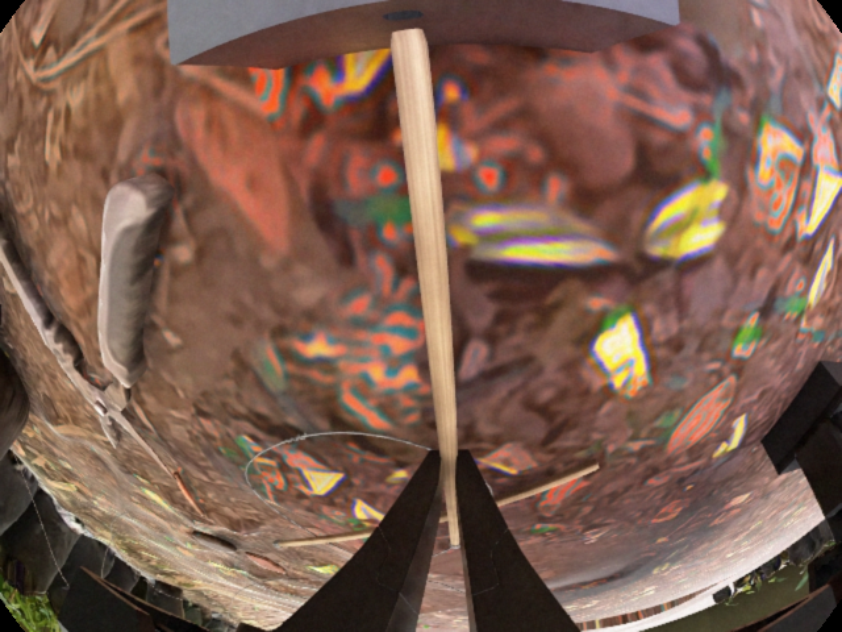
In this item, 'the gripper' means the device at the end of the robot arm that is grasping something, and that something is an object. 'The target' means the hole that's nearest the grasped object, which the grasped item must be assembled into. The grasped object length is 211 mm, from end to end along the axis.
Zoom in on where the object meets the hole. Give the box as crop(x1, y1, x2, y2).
crop(340, 0, 570, 230)
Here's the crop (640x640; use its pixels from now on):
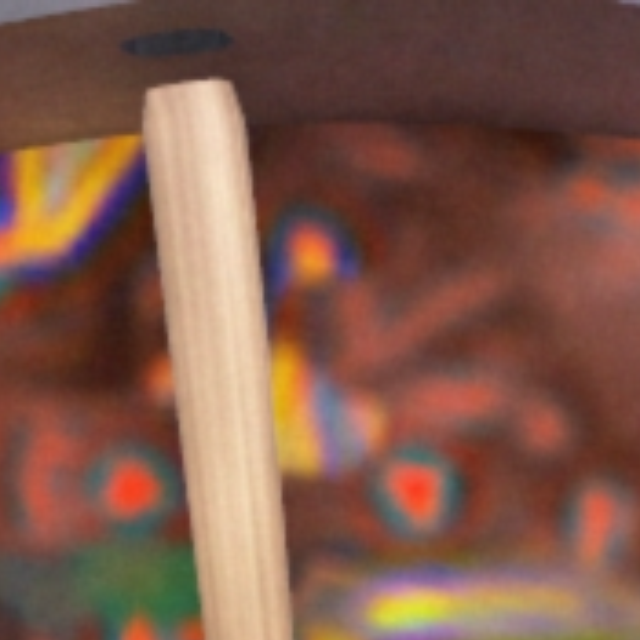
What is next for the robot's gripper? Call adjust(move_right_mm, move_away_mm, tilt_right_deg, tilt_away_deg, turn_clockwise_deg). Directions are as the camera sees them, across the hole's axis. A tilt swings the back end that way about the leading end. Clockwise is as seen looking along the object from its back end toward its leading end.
adjust(-0.6, 1.5, -3, -4, 0)
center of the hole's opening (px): (176, 43)
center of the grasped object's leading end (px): (190, 87)
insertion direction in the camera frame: [-0.06, -0.83, -0.55]
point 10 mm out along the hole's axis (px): (187, 210)
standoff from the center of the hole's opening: 3.1 mm
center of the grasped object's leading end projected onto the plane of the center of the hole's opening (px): (186, 35)
